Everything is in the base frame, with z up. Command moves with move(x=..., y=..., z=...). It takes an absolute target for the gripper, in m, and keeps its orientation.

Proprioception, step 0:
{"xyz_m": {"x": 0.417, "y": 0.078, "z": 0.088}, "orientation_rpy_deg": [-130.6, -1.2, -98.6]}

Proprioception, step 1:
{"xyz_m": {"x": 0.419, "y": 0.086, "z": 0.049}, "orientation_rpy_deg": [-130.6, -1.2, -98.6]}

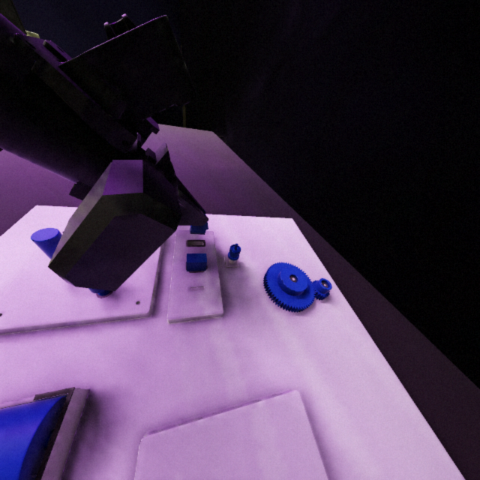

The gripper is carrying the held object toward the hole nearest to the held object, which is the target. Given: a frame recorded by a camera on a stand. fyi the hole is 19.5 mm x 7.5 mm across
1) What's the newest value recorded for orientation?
[-130.6, -1.2, -98.6]
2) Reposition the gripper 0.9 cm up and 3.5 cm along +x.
move(x=0.454, y=0.086, z=0.058)
